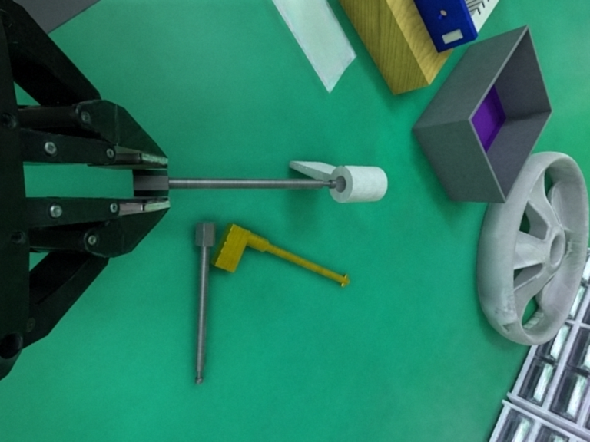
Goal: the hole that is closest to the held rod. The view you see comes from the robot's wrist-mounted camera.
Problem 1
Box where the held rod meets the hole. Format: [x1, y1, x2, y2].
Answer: [270, 140, 370, 240]
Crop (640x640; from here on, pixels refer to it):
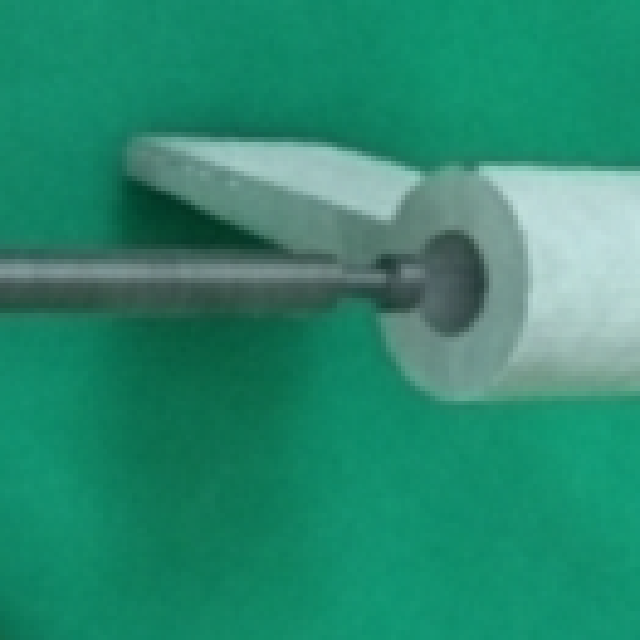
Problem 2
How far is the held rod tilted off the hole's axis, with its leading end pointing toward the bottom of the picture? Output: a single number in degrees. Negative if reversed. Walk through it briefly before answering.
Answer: Leading end at [414, 283]
30 mm back along its center line: [150, 282]
If it were straight, that would be at [170, 283]
The difference has a component of 1.6 px toward the top of the picture
At about 10.62 px/mm, that's 1.6 / 10.62 = 0.2 mm
Its back end leans asin(0.2 / 30) = 0° that way
Final answer: 0
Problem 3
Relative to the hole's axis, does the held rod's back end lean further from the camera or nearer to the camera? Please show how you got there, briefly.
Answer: Leading end at [414, 283]
30 mm back along its center line: [150, 282]
If it were straight, that would be at [170, 283]
The difference has a component of 21.6 px further from the camera
At about 5.86 px/mm, that's 21.6 / 5.86 = 3.7 mm
Its back end leans asin(3.7 / 30) = 7° that way, so its leading end points nearer to the camera
Final answer: Further
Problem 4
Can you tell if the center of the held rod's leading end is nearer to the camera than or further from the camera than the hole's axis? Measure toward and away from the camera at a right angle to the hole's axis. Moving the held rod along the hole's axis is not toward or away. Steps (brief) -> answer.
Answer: Leading end at [414, 283], hole at [450, 283]
Gap along the axis ≈ 6.3 mm
Pushed straight in, it lands at [461, 283]
Its miss has a component of 11.2 px nearer to the camera
Scale that way ≈ 6.47 px/mm
Offset = 11.2 / 6.47 = 1.7 mm
Final answer: Nearer
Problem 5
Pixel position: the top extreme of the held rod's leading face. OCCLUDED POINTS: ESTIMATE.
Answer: [414, 253]
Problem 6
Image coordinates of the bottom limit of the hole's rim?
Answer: [449, 337]
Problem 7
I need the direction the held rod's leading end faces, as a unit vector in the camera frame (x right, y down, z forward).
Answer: [0.89, -0.05, 0.45]
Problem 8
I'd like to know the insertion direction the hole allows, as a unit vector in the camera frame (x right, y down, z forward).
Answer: [0.83, -0.06, 0.55]
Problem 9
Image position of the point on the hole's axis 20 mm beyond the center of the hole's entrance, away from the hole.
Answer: [297, 283]
